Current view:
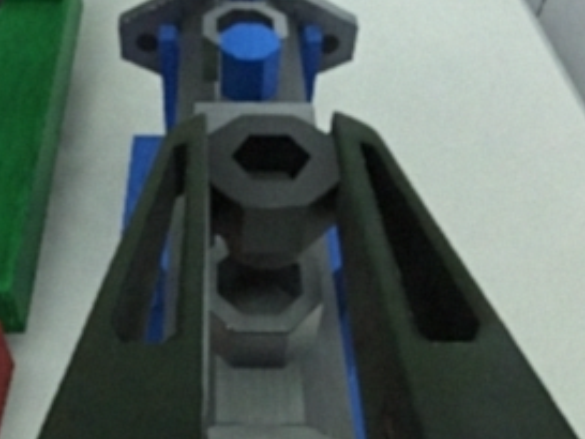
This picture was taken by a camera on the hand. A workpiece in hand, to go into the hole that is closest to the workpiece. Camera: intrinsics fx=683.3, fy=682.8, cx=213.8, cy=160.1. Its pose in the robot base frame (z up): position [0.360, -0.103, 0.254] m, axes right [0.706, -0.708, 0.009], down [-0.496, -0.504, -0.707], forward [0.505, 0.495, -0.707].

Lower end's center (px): [265, 237]
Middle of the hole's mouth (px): [259, 278]
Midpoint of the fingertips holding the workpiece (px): [268, 137]
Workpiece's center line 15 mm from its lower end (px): [269, 181]
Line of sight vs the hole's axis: 35°
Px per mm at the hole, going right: 4.8
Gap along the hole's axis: 13.5 mm
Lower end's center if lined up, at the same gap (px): [262, 237]
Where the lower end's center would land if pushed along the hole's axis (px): [261, 277]
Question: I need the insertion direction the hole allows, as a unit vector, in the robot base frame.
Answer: [0.00, 0.00, -1.00]
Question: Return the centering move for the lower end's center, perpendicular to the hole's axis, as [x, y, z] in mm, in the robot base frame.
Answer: [-0.5, 0.2, 0.0]
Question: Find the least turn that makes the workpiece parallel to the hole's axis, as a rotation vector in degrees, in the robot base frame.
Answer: [3, -2, 0]
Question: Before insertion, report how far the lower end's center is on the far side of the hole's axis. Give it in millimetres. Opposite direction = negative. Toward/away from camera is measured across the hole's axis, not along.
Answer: 0.2
